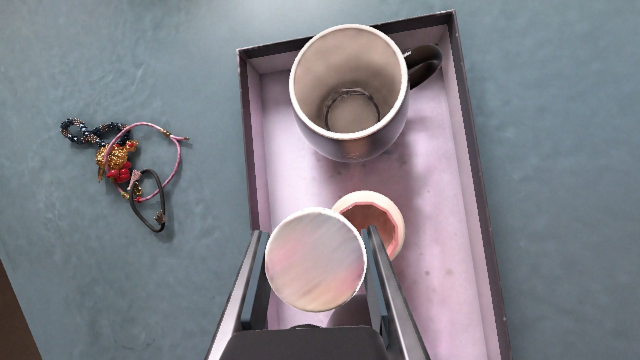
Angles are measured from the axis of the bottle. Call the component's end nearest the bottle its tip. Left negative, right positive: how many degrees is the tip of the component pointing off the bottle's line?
-9°

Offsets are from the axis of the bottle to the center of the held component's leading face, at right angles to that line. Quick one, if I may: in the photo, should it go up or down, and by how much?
Up, 6 mm

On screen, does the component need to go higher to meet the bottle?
Yes

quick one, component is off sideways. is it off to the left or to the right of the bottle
to the left

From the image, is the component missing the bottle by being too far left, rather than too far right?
Yes
